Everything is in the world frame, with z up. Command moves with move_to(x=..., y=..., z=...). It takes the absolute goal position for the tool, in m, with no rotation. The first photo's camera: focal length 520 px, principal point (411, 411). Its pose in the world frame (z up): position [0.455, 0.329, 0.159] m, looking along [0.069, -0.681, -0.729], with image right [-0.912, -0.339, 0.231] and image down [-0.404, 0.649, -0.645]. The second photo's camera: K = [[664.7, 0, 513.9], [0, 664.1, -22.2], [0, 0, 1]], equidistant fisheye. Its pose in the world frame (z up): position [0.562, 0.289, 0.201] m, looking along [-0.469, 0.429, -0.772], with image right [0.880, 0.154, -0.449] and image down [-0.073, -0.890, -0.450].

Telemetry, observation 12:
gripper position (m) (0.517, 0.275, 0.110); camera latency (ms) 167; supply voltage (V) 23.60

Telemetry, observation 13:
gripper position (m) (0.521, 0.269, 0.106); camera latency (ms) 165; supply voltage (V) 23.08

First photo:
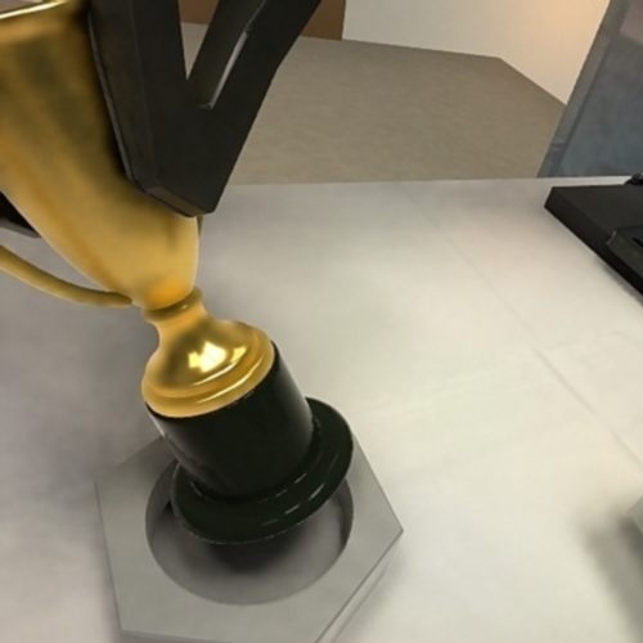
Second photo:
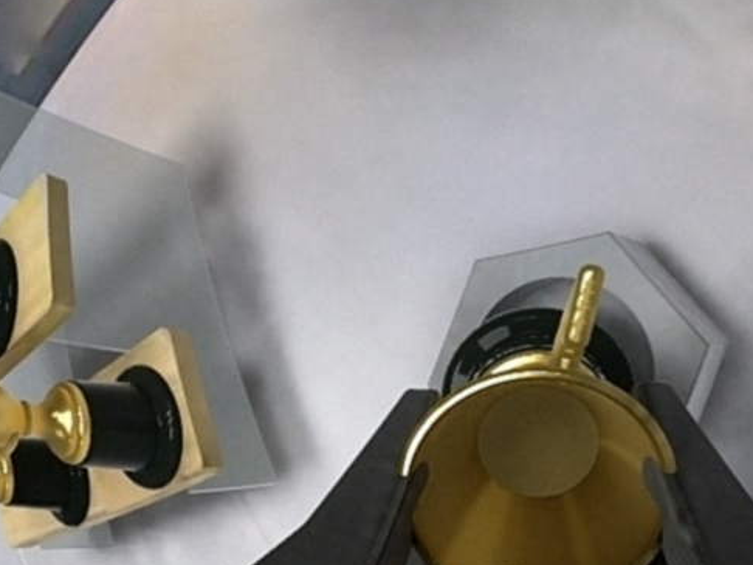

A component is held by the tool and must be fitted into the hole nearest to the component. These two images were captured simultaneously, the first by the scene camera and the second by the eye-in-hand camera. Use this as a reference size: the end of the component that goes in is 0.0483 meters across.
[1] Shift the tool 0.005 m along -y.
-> move_to(x=0.521, y=0.264, z=0.106)
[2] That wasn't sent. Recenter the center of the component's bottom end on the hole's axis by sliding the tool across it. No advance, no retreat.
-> move_to(x=0.520, y=0.275, z=0.106)
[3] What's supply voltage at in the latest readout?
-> 23.08 V
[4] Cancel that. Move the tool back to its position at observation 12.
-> move_to(x=0.517, y=0.275, z=0.110)
